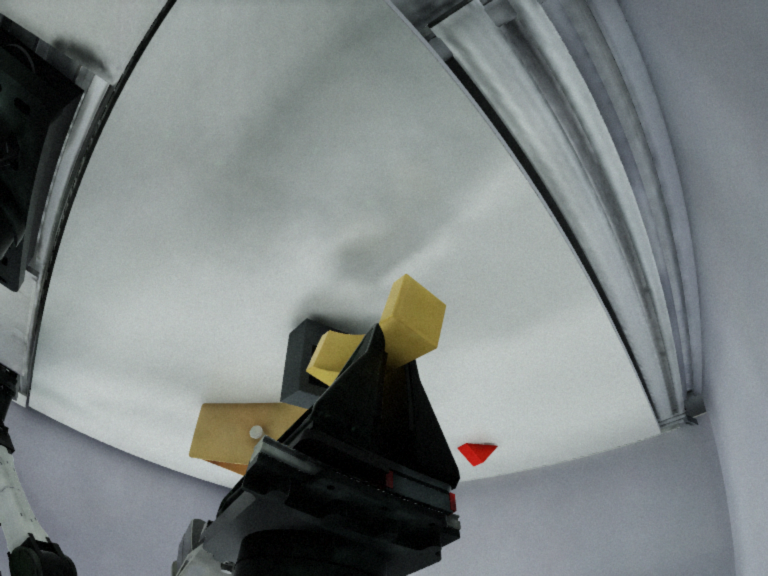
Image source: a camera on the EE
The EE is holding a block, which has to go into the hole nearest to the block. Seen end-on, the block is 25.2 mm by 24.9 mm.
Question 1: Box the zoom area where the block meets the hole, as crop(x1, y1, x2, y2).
crop(210, 210, 480, 480)
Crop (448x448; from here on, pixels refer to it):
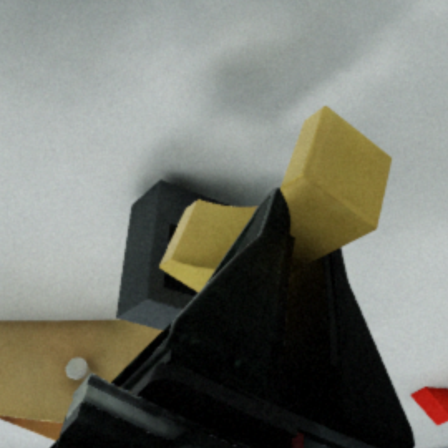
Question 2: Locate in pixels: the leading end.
(202, 257)
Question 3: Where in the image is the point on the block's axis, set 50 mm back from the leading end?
(291, 202)
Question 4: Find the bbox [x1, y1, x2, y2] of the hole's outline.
[163, 223, 227, 304]
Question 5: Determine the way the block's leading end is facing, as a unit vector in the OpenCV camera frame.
[-0.59, 0.44, 0.67]
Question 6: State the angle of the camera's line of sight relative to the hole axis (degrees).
37 degrees
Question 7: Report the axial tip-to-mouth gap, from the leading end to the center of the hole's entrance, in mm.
26 mm
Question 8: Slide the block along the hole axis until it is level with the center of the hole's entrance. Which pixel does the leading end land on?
(166, 280)
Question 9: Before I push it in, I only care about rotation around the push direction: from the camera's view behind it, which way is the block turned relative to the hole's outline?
Clockwise
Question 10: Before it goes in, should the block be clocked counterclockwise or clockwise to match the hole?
counterclockwise
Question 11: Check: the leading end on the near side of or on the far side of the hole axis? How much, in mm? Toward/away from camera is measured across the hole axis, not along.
Near side, 16 mm
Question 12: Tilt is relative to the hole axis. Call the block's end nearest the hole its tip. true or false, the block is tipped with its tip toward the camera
false
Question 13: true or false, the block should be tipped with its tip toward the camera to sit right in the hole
true
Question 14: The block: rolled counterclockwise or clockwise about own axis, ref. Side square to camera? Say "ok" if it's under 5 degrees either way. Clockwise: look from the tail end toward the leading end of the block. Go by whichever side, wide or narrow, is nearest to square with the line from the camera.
Counterclockwise
